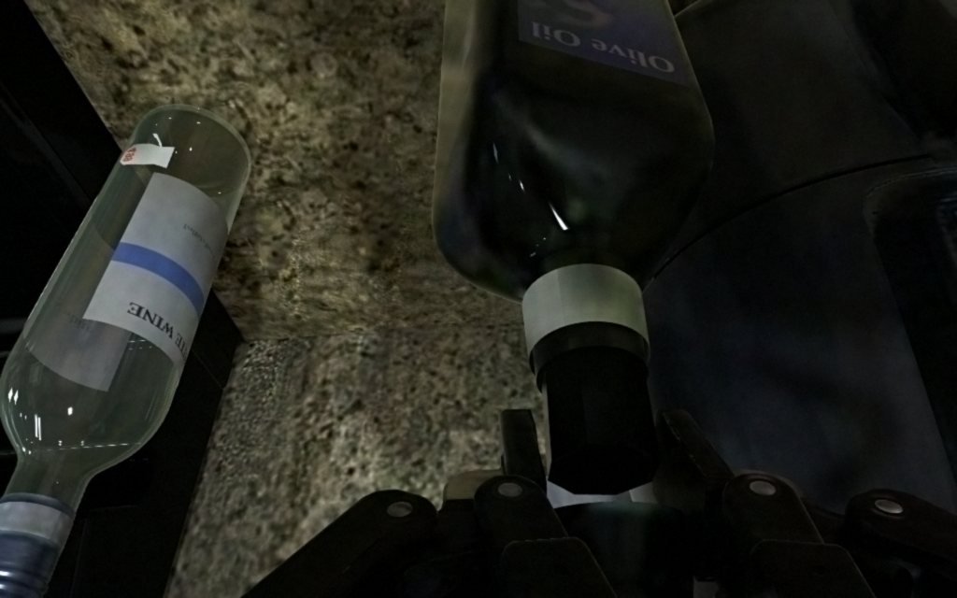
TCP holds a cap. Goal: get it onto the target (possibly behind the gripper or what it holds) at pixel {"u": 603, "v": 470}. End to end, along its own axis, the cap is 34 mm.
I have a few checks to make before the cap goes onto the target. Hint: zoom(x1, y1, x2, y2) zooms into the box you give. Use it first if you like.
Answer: zoom(500, 328, 770, 598)
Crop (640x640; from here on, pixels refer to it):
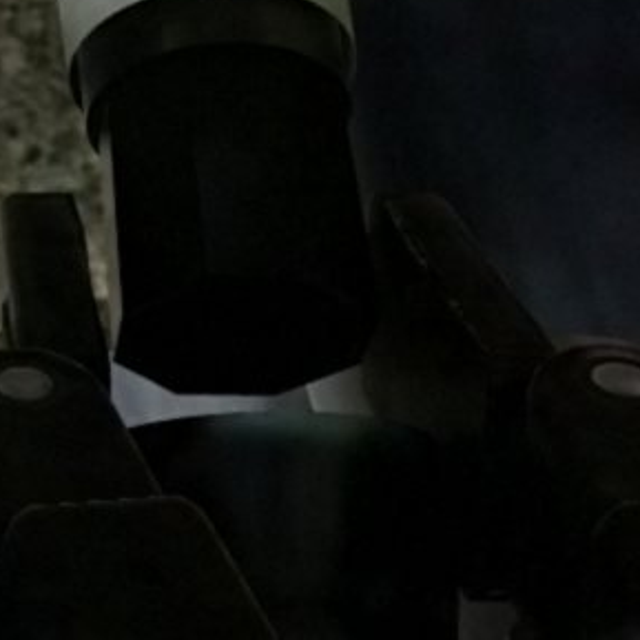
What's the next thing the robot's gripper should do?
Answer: Tilt the cap's tail end 11° nearer to the camera, pivoting on its leading end. Move the cap 4.6 mm further from the camera. Then slide it straight on.
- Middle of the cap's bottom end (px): (254, 454)
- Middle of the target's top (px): (245, 338)
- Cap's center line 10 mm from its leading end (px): (265, 575)
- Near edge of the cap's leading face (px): (247, 410)
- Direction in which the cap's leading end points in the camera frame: [0.00, -0.87, 0.50]
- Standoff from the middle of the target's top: 13.4 mm
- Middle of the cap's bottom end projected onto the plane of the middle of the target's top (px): (237, 315)
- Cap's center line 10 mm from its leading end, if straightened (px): (268, 569)
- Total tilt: 11°
